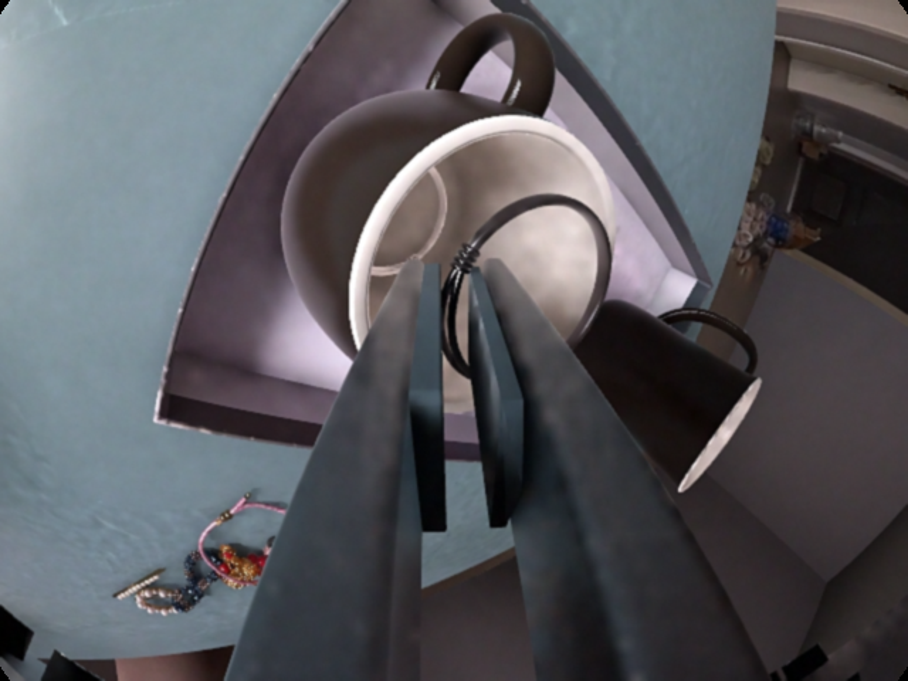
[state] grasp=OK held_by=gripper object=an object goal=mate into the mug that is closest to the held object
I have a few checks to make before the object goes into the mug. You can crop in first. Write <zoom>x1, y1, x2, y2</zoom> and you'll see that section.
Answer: <zoom>300, 20, 750, 470</zoom>
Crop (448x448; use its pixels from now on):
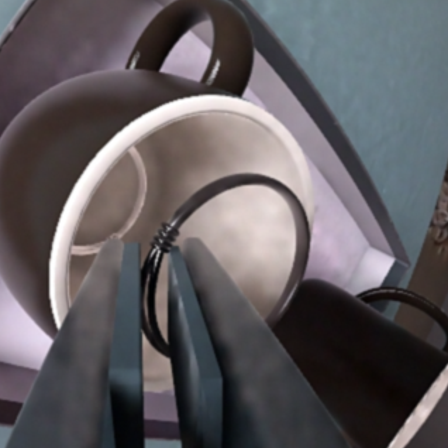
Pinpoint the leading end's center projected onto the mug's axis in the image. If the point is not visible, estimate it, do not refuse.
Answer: (219, 268)
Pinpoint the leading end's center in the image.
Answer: (226, 275)
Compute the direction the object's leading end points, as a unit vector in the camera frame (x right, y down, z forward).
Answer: [-0.48, -0.49, 0.72]
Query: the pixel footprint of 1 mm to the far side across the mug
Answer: 3.2
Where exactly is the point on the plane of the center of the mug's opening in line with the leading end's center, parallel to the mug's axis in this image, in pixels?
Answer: (218, 269)
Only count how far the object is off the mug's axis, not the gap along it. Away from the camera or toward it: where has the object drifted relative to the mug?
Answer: Away from it
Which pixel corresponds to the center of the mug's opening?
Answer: (211, 263)
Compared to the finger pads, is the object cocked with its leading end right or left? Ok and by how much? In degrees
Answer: Left, 27 degrees
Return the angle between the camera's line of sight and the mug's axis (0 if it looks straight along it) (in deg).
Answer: 46 degrees
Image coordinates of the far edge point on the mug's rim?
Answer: (277, 308)
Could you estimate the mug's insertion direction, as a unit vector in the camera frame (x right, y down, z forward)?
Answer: [-0.50, -0.49, 0.71]
